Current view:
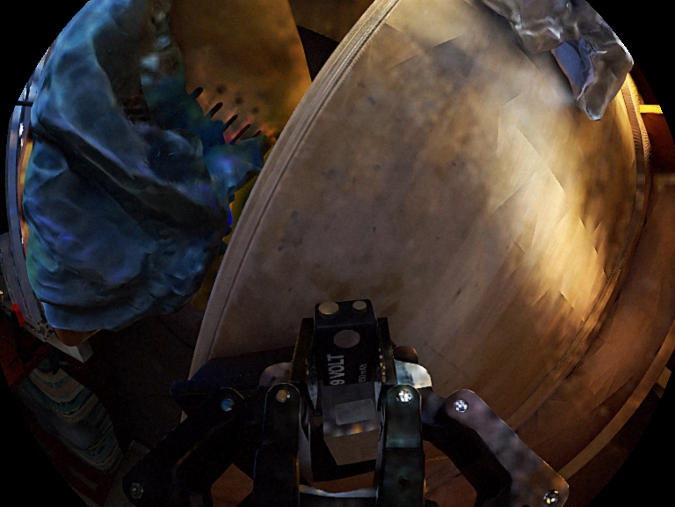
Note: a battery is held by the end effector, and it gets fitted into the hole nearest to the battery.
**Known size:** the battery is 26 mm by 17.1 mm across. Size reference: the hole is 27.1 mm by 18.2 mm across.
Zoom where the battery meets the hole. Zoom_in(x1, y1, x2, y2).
zoom_in(190, 267, 430, 507)
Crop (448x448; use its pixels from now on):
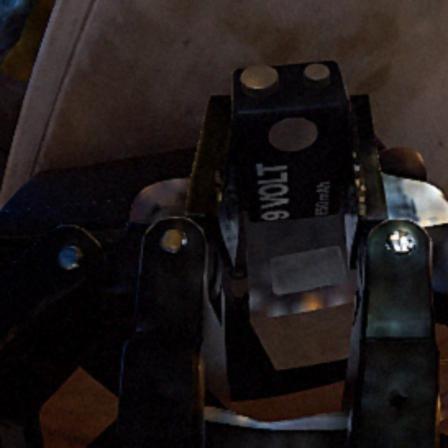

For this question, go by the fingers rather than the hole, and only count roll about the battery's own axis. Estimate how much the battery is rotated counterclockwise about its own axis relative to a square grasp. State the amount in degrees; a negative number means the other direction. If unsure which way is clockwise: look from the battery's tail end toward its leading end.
7

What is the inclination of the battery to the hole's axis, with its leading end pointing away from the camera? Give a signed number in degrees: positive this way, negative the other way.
9

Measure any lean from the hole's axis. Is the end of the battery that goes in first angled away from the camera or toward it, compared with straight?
away

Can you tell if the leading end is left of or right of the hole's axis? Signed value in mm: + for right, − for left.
0.7

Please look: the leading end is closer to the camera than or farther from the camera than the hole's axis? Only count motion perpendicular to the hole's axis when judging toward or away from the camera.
Closer

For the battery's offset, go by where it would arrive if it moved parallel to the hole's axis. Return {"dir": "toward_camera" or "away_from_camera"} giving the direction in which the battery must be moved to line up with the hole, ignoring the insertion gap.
{"dir": "away_from_camera"}

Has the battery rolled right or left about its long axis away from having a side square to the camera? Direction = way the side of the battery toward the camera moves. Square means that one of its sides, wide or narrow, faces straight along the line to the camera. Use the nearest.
Right

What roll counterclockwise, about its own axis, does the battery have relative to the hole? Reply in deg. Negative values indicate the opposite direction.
-1

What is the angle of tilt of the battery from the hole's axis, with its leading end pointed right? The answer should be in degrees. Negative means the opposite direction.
-7

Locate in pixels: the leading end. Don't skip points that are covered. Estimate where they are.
(291, 198)

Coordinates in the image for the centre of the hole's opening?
(307, 270)

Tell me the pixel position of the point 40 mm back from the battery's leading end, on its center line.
(288, 99)

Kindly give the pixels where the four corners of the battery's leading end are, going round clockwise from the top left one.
(246, 179), (331, 171), (341, 216), (248, 225)

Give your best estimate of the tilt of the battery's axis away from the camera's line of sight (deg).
35 degrees

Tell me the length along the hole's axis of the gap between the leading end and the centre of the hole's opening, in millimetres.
48.7 mm

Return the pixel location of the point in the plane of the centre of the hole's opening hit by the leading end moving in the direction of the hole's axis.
(313, 283)
